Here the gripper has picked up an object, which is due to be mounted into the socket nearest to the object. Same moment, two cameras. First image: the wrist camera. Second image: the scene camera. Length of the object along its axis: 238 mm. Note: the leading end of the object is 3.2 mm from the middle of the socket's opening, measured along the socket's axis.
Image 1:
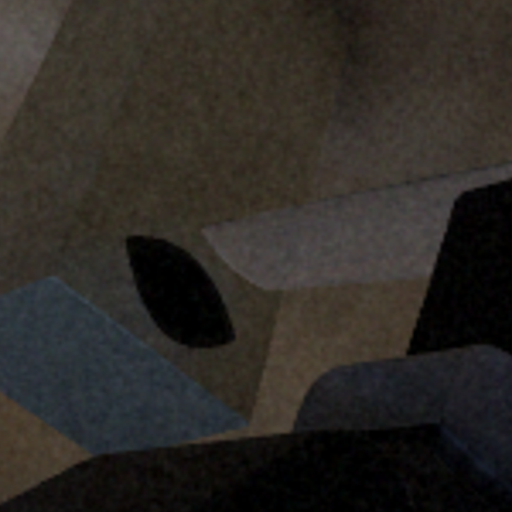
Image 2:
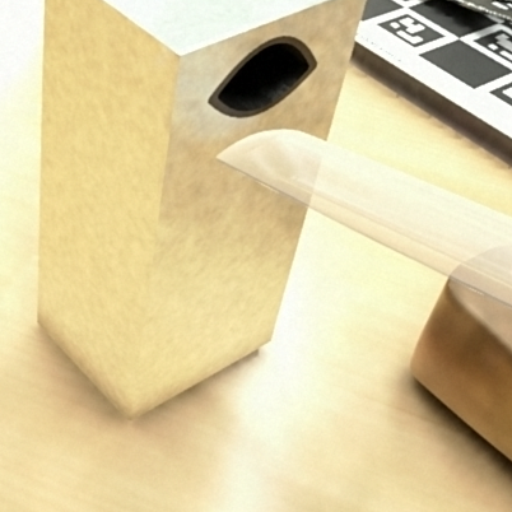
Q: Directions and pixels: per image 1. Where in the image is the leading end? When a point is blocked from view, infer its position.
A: (233, 259)
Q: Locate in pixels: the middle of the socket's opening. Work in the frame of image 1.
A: (180, 295)
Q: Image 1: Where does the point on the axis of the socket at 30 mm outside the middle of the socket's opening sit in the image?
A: (357, 233)
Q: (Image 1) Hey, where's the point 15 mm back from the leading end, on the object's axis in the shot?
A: (307, 248)
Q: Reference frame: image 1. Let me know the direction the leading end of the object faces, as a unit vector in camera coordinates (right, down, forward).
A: [-0.67, 0.20, 0.72]
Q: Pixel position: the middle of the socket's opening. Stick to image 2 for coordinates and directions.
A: (265, 77)
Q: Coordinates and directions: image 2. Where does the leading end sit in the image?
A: (249, 143)
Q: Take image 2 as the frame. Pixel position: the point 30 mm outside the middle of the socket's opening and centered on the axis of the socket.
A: (429, 193)
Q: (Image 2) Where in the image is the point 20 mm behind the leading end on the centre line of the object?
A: (360, 192)
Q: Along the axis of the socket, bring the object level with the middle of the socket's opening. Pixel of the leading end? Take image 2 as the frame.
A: (234, 131)
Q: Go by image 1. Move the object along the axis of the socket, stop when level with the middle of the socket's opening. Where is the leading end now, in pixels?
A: (216, 265)
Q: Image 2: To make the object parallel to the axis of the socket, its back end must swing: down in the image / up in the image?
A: Down
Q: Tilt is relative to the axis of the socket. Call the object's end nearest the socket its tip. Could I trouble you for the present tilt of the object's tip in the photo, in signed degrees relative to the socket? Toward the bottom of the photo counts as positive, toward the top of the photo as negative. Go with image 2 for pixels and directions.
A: +10°
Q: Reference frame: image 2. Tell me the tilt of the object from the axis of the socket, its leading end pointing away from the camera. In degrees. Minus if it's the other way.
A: 7
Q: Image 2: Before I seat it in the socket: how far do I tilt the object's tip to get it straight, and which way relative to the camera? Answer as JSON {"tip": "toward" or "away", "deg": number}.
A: {"tip": "toward", "deg": 7}
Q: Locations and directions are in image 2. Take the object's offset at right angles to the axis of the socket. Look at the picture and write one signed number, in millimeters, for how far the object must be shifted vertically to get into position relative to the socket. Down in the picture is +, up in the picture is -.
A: -8.5 mm
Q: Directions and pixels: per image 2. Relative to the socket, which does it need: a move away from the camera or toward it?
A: toward
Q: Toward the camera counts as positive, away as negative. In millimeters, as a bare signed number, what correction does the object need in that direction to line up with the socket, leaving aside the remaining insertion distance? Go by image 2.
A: 1.8
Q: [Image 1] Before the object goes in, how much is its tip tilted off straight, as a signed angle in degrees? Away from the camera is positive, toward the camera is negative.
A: +10°
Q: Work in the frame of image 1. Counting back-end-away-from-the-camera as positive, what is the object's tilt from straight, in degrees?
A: -10 degrees
